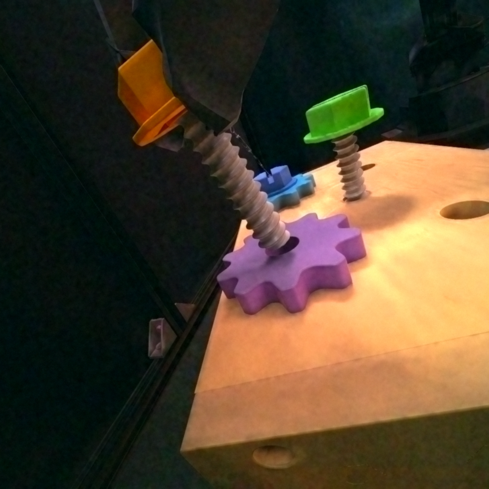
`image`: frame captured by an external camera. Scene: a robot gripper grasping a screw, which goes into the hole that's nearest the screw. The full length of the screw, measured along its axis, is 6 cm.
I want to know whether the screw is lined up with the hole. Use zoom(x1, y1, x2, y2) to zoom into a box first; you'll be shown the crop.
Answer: zoom(170, 90, 370, 290)
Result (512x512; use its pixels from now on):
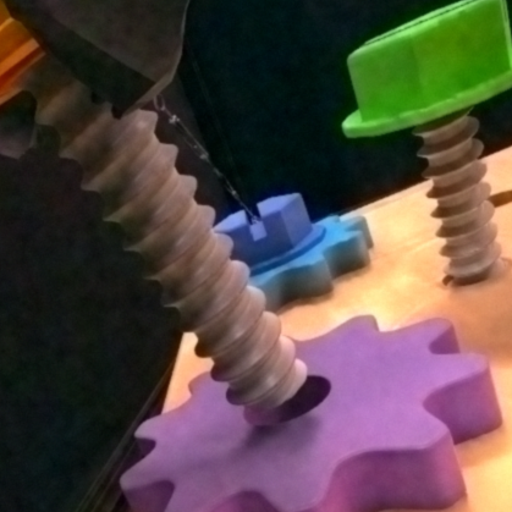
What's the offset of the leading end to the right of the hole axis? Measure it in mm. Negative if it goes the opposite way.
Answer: -1
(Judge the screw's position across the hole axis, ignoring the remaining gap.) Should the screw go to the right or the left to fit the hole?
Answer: It should go to the right.
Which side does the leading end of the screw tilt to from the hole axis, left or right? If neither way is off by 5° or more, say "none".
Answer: right
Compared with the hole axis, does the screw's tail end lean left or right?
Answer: left
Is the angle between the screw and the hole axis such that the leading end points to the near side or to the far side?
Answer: far side
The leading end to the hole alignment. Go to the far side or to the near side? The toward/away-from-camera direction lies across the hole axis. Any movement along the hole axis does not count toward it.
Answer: far side
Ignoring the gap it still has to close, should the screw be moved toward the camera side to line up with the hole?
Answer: No
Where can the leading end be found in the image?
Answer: (272, 387)
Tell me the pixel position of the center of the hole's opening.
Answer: (285, 398)
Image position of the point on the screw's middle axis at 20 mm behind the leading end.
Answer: (193, 264)
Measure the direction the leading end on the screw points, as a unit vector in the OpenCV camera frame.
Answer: [0.53, 0.74, 0.42]
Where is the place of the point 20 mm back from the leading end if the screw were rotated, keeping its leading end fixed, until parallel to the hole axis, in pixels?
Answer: (215, 249)
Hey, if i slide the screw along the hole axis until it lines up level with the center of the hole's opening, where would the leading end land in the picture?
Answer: (284, 417)
